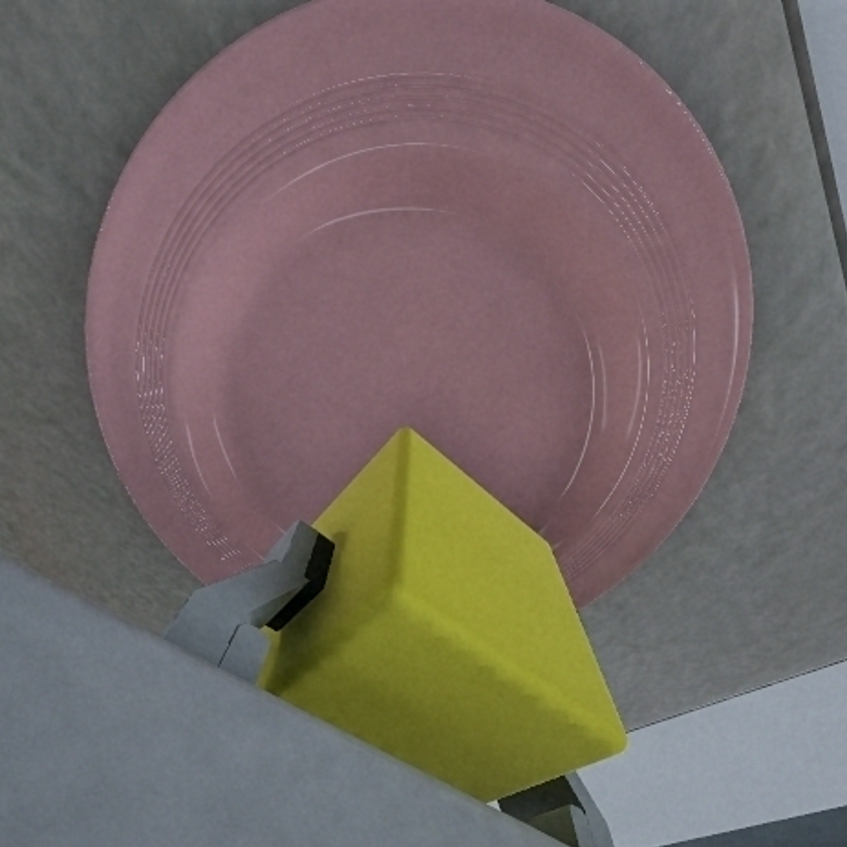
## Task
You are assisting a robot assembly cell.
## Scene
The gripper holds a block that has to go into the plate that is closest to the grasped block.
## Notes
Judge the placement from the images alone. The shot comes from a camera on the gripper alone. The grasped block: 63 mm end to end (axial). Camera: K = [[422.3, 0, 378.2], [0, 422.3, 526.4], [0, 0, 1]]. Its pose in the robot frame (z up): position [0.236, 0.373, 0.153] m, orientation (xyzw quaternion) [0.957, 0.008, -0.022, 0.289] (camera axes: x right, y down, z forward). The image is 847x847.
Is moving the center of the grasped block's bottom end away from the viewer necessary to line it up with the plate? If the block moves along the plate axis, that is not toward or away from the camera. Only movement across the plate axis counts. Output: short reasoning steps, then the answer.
Leading end at x=412, y=548, plate at x=403, y=451
Gap along the axis ≈ 20.1 mm
Pushed straight in, it lands at x=411, y=514
Its miss has a component of 63.1 px away from the viewer
Scale that way ≈ 2.61 px/mm
Offset = 63.1 / 2.61 = 24.2 mm
Final answer: no
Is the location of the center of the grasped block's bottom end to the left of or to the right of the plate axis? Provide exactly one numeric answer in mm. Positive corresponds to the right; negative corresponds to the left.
1.9
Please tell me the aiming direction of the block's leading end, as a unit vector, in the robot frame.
[0.03, 0.03, -1.00]
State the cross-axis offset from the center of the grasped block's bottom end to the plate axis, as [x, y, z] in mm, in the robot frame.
[-3.4, 24.0, 0.0]
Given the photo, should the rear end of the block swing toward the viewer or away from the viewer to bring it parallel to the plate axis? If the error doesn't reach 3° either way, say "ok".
ok
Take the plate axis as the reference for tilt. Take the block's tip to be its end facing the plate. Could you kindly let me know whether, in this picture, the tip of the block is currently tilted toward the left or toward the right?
The tip is tilted toward the right.
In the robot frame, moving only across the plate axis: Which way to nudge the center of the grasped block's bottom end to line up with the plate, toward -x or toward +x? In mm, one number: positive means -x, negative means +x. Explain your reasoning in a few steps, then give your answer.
Move to the right ≈ -1.9 mm, along [1.00, 0.06, 0.00]
Move away from the viewer ≈ -24.2 mm, along [0.06, -1.00, 0.00]
x: -1.9 × 1.0 + -24.2 × 0.06 = -3.4 mm
Final answer: 3.4
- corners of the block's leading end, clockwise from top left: x=405, y=421, x=549, y=542, x=417, y=636, x=285, y=553
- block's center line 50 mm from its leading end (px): x=408, y=687
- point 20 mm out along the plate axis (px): x=404, y=479
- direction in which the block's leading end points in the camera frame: [0.08, -0.57, 0.81]
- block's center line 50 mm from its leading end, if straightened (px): x=416, y=684
